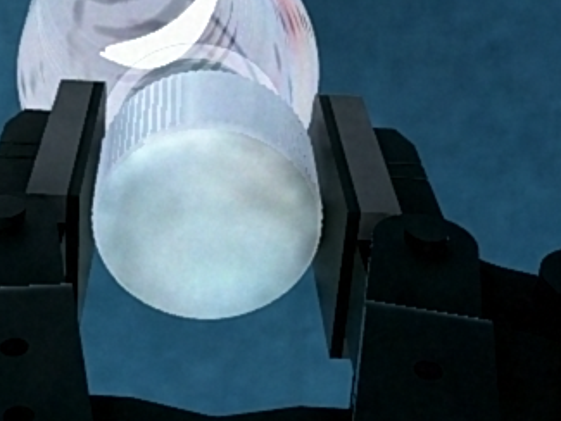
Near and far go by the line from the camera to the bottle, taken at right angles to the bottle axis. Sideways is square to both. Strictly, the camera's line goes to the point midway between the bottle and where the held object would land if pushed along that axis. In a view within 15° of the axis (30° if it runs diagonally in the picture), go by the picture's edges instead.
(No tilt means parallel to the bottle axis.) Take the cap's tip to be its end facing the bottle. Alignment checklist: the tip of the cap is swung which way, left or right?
right

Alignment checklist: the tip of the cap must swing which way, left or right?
left

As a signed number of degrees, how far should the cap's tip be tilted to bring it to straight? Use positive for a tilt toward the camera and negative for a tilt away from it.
-10°
